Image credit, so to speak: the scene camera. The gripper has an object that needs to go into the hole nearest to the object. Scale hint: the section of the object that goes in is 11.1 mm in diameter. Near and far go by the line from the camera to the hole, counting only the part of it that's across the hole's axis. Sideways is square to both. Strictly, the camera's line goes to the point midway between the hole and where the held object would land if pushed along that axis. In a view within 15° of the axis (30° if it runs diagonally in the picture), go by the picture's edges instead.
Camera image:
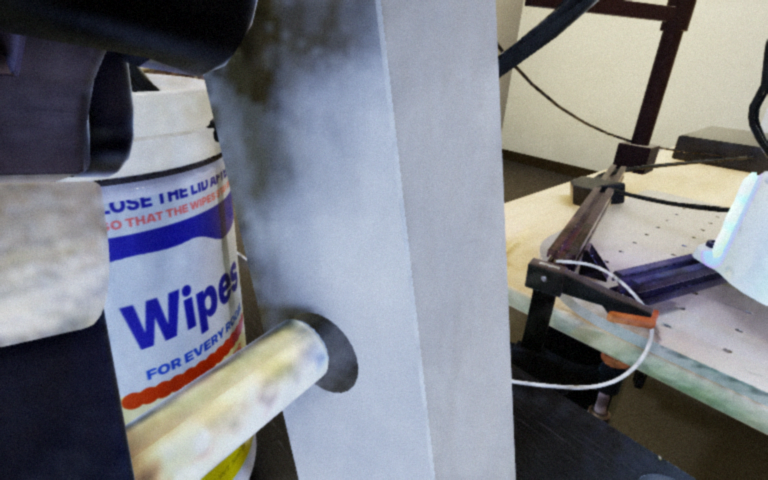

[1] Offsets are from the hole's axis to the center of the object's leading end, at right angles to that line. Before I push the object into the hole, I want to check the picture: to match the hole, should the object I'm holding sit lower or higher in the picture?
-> lower
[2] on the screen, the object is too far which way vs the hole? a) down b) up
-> b
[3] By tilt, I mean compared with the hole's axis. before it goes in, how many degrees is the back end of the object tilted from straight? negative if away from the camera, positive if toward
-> -7°
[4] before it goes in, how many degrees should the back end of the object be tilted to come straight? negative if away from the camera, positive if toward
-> +7°
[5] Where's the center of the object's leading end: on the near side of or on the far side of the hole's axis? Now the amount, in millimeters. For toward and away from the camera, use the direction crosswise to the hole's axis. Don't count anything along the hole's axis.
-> near side, 2.8 mm
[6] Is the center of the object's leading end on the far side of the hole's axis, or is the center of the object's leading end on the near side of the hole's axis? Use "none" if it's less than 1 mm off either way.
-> near side
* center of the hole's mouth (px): (321, 353)
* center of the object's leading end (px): (308, 344)
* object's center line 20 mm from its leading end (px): (199, 425)
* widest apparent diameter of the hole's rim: 91 px
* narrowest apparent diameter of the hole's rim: 57 px
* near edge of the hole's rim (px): (345, 334)
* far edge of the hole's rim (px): (300, 369)
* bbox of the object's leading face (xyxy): [285, 315, 332, 373]
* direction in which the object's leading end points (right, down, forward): [0.60, -0.37, 0.71]
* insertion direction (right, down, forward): [0.52, -0.32, 0.79]
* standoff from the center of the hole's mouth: 3.2 mm
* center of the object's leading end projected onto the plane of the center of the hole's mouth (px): (320, 335)
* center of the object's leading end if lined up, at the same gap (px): (309, 363)
